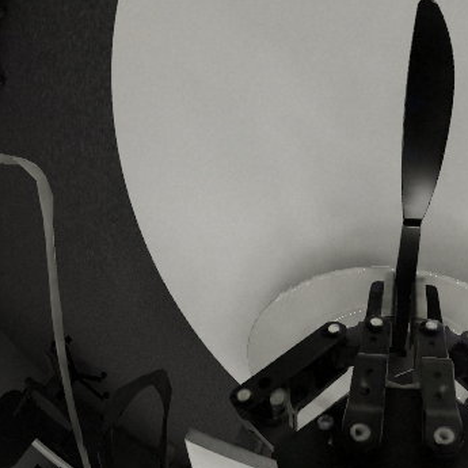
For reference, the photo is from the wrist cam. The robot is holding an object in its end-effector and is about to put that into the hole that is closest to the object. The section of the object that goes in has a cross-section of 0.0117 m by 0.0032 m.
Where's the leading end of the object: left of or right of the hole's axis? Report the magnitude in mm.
0.0 mm
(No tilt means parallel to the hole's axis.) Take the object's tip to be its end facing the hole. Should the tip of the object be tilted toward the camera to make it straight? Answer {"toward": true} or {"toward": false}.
{"toward": true}
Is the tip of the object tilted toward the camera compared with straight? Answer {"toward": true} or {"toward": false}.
{"toward": false}
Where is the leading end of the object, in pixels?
(395, 351)
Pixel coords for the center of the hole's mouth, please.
(395, 352)
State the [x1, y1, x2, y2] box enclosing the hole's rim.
[383, 347, 407, 357]
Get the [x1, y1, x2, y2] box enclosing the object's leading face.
[387, 348, 403, 353]
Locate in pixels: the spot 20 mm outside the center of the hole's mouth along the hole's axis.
(398, 331)
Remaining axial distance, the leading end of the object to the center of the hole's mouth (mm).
2.1 mm
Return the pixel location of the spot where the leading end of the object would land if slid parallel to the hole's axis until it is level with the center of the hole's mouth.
(395, 353)
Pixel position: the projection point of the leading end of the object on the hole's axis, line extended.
(395, 350)
